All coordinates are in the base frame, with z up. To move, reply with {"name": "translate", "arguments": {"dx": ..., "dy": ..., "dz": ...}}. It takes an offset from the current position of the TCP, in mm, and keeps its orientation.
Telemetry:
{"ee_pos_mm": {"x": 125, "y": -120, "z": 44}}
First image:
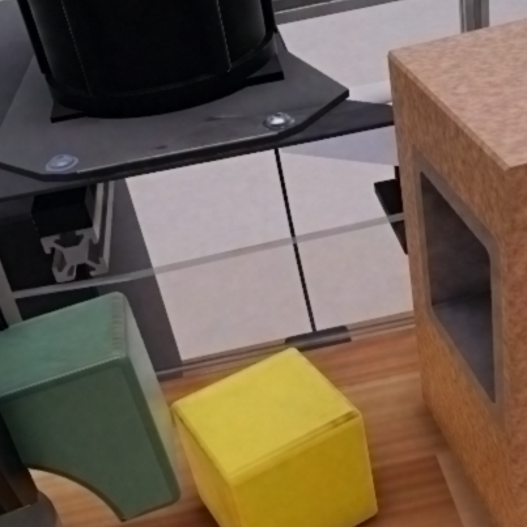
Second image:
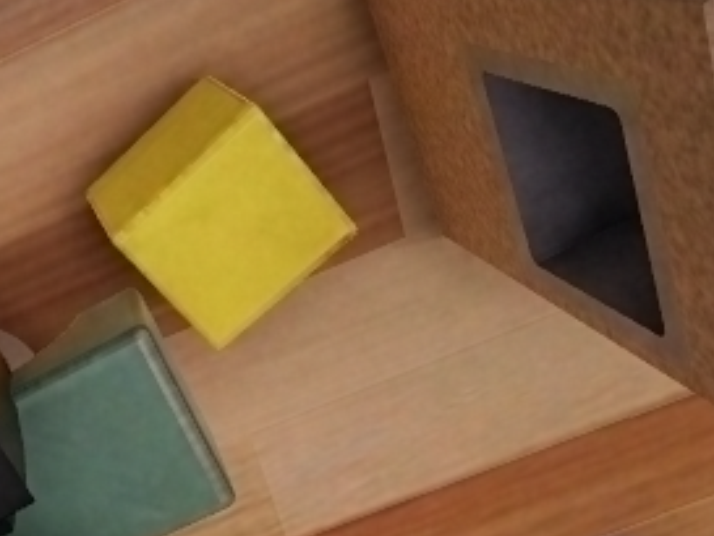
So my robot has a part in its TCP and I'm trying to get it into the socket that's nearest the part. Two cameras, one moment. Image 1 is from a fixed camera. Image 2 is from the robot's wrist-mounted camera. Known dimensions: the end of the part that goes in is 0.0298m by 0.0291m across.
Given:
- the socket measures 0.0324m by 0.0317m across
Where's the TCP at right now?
{"x": 125, "y": -120, "z": 44}
